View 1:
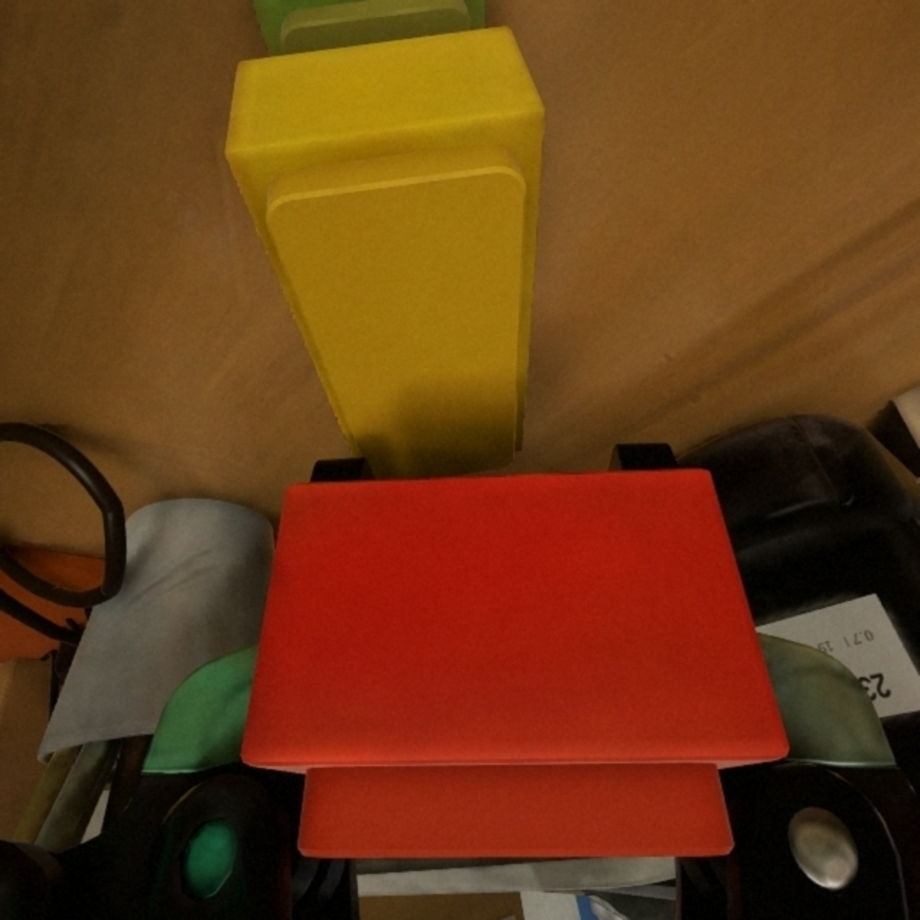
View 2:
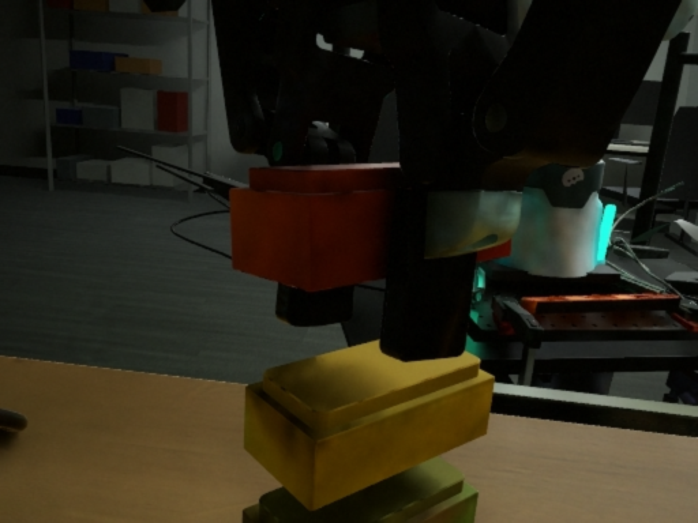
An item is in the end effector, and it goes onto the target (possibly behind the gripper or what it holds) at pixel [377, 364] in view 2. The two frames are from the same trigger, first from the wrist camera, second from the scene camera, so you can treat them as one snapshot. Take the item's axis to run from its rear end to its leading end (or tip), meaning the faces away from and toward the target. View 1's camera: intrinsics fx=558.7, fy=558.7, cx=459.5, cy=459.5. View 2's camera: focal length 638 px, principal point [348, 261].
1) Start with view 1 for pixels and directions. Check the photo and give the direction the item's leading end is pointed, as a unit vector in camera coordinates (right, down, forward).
[-0.01, -0.85, 0.52]
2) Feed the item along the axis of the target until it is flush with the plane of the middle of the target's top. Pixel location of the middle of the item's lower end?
[462, 402]
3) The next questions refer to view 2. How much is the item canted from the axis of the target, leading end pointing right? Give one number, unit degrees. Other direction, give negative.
5
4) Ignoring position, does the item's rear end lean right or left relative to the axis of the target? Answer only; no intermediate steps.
left
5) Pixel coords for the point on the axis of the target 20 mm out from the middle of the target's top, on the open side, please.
[382, 295]
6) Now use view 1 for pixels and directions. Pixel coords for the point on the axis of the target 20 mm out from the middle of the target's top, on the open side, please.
[442, 501]
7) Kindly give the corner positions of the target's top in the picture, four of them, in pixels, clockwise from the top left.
[251, 199], [531, 161], [515, 468], [370, 489]
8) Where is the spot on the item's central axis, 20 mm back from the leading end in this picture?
[504, 790]
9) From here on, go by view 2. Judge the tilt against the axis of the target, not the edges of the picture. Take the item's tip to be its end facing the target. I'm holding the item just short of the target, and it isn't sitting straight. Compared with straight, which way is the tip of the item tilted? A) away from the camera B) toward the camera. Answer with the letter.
B
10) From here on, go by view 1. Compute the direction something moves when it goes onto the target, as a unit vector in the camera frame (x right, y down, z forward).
[-0.13, -0.84, 0.52]
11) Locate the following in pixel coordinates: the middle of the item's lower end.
[496, 602]
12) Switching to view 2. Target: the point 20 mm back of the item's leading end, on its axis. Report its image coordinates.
[377, 180]
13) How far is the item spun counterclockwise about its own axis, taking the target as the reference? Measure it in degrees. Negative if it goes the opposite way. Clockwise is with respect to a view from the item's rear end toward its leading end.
0
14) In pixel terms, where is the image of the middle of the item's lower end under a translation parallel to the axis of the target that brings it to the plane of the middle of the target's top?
[368, 377]
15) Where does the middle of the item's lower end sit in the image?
[378, 262]
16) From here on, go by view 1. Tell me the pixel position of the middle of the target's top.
[425, 376]
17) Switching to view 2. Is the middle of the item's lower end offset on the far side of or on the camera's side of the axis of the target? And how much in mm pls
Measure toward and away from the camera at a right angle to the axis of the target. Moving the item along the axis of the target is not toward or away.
camera's side, 8.3 mm
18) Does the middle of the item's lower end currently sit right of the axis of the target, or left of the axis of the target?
left
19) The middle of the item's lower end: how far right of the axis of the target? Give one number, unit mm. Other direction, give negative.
-1.9
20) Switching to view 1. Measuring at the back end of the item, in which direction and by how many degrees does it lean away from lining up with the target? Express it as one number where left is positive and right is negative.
+7°
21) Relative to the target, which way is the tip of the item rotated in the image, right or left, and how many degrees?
Right, 7 degrees
